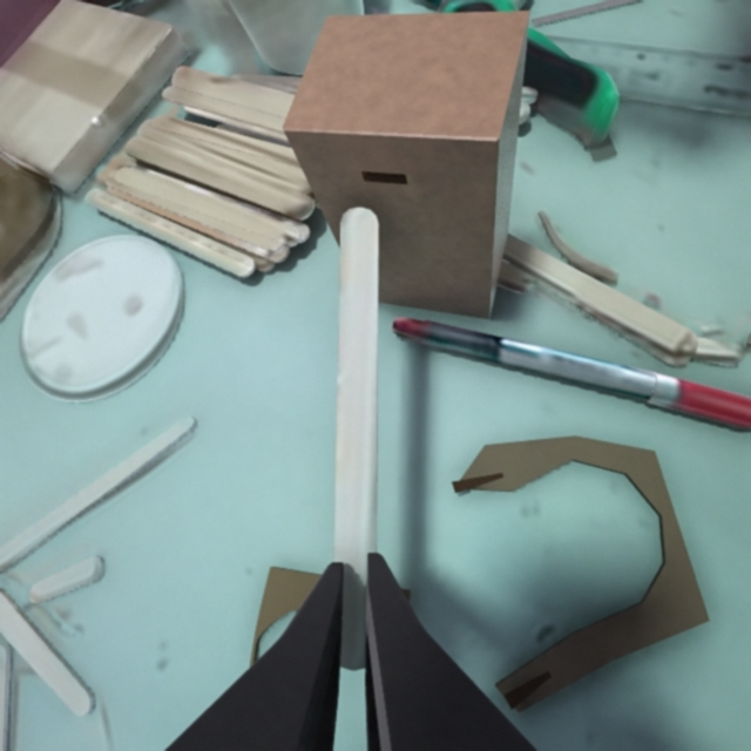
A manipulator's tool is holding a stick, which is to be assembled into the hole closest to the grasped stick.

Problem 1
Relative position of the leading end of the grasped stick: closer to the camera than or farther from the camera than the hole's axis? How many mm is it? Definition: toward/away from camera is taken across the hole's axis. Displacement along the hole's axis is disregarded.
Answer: 8 mm farther
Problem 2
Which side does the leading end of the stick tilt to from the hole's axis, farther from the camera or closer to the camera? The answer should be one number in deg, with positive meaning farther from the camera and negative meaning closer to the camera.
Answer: -3
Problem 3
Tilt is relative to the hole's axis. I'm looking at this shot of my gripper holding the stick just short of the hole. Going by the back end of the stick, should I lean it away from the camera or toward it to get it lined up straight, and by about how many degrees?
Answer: Toward the camera, 3°
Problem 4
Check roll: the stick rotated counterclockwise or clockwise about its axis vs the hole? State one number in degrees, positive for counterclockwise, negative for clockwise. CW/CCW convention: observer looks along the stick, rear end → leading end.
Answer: -14
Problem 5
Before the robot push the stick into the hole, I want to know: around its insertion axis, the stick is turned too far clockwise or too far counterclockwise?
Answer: Too far clockwise
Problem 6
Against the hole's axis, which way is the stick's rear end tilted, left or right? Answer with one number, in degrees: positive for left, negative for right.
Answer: -16
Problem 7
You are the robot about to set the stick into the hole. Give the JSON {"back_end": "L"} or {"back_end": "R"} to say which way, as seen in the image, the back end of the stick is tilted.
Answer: {"back_end": "R"}
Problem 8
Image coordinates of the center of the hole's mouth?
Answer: (384, 177)
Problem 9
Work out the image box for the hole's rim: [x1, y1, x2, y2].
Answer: [361, 171, 407, 184]
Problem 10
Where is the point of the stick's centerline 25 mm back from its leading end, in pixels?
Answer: (358, 297)
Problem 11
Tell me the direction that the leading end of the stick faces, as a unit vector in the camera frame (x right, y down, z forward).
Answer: [0.01, -0.98, 0.18]
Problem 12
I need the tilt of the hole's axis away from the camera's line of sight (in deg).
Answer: 52
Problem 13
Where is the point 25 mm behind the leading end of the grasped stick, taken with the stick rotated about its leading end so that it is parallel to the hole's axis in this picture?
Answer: (333, 290)
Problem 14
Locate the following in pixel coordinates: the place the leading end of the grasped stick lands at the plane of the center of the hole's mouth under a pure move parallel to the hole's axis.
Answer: (364, 192)
